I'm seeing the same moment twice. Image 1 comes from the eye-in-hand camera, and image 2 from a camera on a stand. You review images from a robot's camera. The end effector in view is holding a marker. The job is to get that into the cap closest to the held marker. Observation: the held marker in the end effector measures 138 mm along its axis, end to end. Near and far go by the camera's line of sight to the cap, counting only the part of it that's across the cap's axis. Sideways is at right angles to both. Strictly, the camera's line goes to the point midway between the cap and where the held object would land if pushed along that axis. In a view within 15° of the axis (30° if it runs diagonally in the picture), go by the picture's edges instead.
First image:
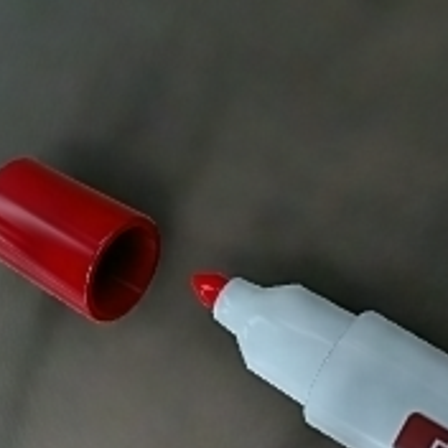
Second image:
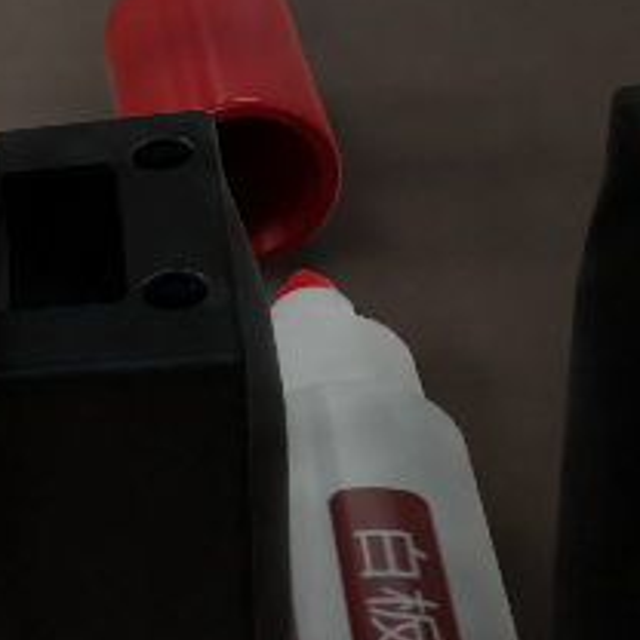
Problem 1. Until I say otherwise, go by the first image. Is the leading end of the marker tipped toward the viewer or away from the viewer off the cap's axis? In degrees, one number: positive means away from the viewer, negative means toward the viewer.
-1
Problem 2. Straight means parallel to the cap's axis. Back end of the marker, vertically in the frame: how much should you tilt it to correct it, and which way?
4°, up
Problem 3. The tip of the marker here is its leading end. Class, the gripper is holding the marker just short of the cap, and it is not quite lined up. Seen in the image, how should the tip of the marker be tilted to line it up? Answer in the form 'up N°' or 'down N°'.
down 4°
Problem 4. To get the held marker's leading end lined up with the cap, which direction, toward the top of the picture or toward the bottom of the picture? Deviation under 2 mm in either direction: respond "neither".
Down
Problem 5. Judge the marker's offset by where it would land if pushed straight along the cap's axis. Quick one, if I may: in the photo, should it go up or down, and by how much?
Down, 4 mm
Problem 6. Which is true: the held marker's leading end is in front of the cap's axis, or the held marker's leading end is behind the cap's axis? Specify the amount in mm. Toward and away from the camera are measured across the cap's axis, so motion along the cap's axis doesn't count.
0 mm
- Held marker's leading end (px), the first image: [195, 278]
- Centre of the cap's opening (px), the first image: [125, 271]
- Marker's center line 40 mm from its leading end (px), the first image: [444, 428]
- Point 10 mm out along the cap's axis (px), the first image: [175, 298]
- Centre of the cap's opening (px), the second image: [237, 189]
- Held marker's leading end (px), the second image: [302, 278]
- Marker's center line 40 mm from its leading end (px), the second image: [367, 630]
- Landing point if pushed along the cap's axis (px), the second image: [279, 202]
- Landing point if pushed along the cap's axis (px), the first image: [137, 247]
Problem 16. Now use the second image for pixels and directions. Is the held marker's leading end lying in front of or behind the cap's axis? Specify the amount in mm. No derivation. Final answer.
Behind, 2 mm
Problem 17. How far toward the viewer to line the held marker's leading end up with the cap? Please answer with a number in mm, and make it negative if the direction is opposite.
2
